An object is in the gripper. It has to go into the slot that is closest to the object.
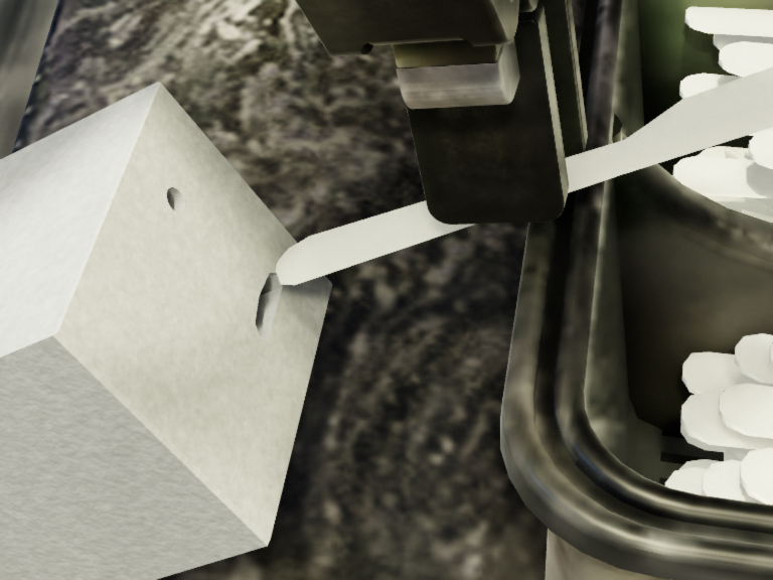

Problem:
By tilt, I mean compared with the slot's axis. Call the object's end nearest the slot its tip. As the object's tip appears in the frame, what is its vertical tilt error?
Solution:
Tip tilted up

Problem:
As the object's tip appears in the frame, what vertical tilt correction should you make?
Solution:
Tip tilted down

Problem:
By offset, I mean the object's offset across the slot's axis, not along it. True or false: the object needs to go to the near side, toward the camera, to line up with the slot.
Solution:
True

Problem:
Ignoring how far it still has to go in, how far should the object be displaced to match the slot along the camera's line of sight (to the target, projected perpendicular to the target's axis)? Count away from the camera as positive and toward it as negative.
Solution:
-7 mm

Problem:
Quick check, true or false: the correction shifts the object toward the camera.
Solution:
True

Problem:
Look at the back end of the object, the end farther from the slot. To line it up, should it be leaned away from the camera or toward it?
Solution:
Toward it

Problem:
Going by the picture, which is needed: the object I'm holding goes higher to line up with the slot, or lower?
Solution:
lower

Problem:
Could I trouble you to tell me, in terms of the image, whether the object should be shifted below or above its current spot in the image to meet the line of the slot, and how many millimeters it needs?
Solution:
Below, 5 mm
